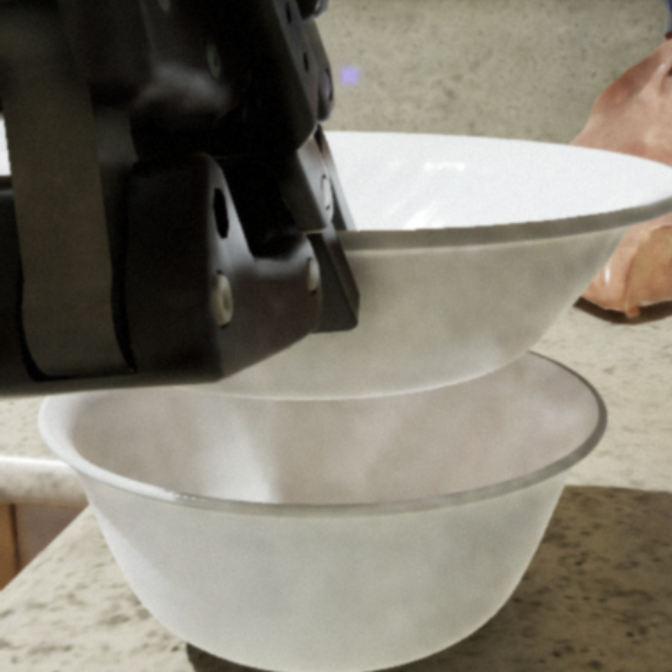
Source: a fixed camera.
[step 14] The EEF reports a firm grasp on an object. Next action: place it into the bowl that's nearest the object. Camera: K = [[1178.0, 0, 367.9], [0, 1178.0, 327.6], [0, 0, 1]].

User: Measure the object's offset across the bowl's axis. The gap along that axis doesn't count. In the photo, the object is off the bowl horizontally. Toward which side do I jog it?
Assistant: The right side

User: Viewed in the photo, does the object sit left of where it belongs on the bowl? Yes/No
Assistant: Yes

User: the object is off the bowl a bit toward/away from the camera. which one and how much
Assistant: toward, 8 mm

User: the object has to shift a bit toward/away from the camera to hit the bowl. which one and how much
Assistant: away, 8 mm
